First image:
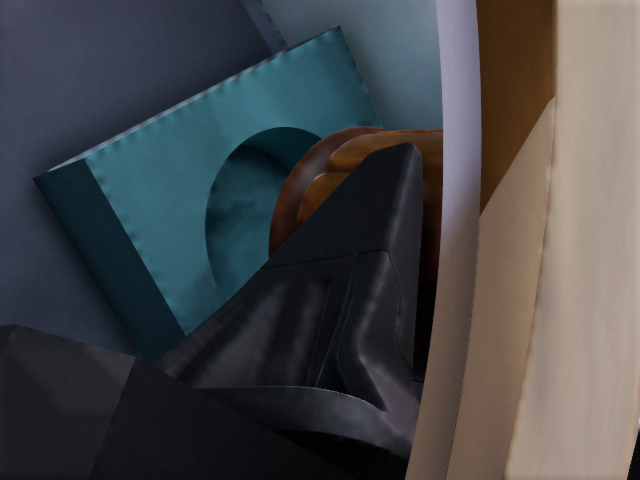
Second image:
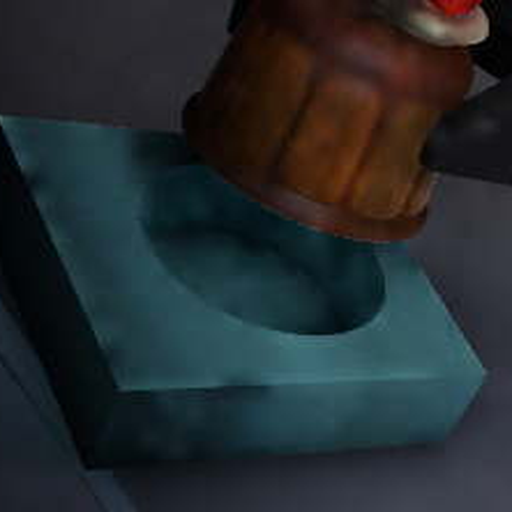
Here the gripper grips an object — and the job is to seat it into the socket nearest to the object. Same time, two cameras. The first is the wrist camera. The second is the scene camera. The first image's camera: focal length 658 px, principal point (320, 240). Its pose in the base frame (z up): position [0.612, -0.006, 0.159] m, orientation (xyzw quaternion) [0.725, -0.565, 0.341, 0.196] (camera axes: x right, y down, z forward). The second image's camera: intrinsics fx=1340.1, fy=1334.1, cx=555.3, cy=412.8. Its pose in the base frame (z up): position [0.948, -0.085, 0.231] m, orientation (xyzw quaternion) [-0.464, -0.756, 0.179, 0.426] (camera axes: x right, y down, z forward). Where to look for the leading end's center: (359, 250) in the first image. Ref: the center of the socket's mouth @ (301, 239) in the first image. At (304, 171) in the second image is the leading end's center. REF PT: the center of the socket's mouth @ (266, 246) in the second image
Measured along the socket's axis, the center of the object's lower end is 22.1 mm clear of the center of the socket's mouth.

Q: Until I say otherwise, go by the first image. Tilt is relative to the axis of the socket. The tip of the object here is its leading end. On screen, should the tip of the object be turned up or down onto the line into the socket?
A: down

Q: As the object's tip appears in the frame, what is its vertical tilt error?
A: Tip tilted up
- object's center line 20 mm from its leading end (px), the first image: (423, 254)
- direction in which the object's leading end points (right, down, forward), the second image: [-0.47, 0.75, 0.46]

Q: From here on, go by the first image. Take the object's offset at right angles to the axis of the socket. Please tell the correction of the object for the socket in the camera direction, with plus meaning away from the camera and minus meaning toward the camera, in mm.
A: +1.7 mm

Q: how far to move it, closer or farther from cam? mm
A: farther, 1.7 mm

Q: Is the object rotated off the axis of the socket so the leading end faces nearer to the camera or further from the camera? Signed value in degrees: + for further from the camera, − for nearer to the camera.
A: 1
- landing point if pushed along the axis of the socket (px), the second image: (273, 236)
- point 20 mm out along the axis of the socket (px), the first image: (355, 231)
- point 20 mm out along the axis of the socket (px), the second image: (294, 186)
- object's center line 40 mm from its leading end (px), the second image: (370, 30)
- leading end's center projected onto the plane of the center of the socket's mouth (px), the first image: (299, 257)
